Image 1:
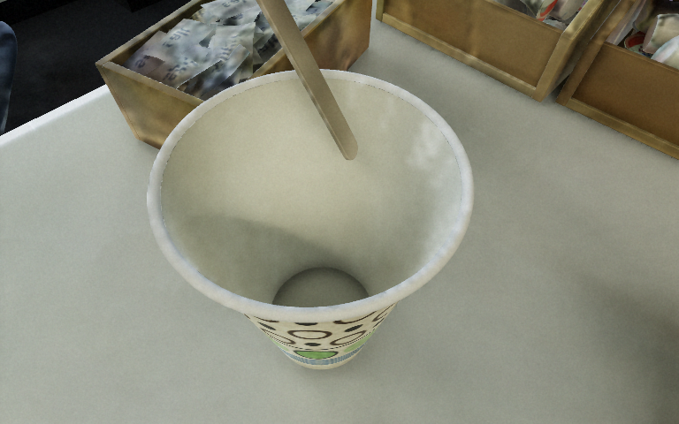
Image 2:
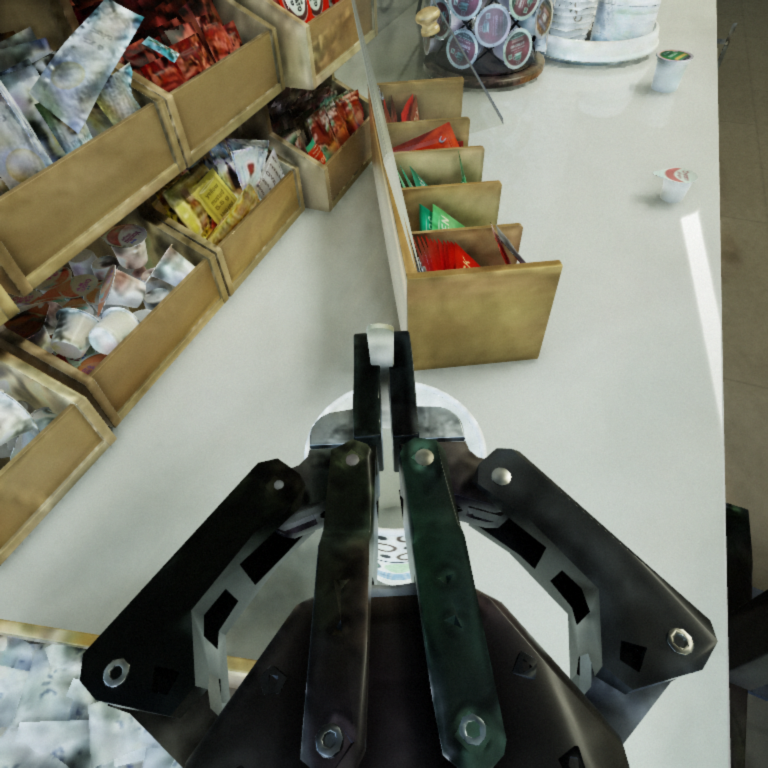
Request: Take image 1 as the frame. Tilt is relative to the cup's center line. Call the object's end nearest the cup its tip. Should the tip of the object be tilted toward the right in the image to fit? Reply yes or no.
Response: no

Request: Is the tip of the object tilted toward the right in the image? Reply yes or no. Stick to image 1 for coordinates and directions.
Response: yes

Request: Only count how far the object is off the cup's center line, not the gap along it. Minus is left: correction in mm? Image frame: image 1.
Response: -11 mm

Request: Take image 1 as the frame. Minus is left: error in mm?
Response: 11 mm

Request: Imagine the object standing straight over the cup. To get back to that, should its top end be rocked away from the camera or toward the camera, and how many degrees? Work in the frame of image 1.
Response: Toward the camera, 9 degrees.
